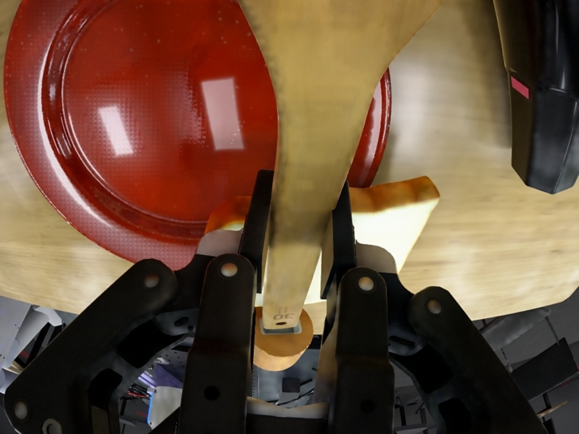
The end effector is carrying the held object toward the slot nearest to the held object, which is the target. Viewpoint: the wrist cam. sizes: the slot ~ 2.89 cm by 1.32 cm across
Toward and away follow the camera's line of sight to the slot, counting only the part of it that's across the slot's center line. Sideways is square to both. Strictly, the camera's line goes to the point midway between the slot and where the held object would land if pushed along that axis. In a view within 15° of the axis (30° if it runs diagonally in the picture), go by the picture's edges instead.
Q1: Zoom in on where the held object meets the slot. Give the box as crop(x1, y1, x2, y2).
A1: crop(230, 240, 360, 370)
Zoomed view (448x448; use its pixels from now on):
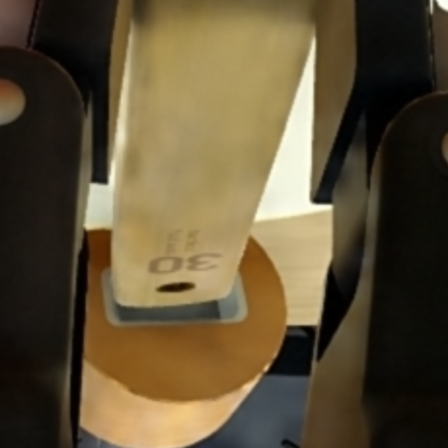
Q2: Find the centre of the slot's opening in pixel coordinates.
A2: (175,294)
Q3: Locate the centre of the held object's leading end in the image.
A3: (170,289)
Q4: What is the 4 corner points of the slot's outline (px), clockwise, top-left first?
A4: (108,270), (230,268), (241,318), (115,322)
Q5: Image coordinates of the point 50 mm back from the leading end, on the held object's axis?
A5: (185,206)
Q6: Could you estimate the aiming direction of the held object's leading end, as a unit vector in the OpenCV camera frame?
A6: [-0.08, 0.60, 0.80]
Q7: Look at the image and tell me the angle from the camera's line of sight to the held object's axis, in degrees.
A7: 16.5°
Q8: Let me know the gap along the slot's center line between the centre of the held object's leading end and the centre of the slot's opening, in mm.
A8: 14 mm
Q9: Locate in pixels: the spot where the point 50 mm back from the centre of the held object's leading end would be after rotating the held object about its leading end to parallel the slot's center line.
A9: (236,157)
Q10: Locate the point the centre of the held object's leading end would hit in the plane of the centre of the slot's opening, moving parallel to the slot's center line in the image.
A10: (156,317)
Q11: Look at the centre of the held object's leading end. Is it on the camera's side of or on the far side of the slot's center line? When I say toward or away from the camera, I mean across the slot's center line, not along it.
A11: Camera's side
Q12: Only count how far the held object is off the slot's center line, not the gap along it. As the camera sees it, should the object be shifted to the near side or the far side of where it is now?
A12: the far side
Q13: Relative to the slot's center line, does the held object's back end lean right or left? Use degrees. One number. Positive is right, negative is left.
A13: -4.5
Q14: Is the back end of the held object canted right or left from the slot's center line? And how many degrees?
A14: Left, 4.5°
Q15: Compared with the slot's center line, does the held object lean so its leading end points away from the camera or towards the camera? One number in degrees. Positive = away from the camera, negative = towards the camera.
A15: 14.9
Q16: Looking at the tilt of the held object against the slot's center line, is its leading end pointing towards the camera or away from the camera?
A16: Away
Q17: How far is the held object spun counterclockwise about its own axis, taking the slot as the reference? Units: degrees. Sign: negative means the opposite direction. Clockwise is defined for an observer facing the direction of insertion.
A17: -1.1
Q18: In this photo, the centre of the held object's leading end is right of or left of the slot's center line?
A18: Left
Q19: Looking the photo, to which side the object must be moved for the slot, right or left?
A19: Right
